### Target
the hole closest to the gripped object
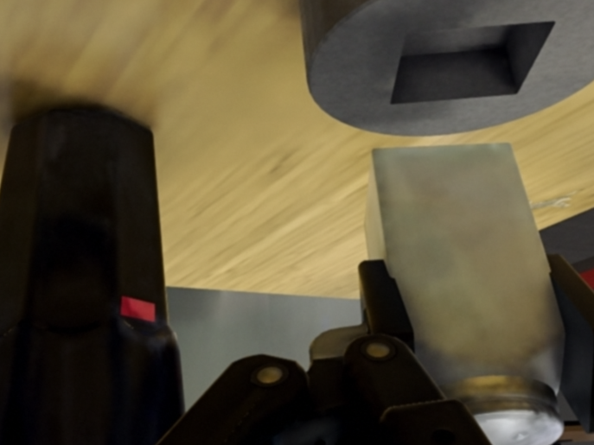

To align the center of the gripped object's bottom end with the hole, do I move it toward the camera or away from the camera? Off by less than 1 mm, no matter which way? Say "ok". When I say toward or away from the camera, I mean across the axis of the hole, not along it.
Toward
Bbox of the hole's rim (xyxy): [389, 20, 556, 104]
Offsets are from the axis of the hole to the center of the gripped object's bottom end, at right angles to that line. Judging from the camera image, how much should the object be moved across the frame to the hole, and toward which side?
14.4 mm toward the right
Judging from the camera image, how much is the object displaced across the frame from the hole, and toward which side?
14.4 mm toward the left
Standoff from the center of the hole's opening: 25.0 mm
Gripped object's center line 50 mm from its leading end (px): x=470, y=368
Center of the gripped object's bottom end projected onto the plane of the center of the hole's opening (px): x=417, y=102
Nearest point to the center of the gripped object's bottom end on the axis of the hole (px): x=485, y=154
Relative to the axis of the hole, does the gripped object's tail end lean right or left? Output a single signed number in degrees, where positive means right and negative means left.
2
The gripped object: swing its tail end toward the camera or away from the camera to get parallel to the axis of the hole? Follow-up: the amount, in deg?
Away, 15°
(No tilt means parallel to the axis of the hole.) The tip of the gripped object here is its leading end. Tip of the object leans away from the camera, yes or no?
Yes
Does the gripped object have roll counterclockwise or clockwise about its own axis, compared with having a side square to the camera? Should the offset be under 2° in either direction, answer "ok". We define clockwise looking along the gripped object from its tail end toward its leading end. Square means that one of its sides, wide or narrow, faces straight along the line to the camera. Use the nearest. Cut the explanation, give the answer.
Clockwise
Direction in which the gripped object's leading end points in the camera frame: [-0.04, -0.76, 0.65]
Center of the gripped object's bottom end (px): x=432, y=185
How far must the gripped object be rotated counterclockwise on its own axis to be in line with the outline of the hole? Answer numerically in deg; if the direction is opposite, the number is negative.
1
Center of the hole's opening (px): x=466, y=66
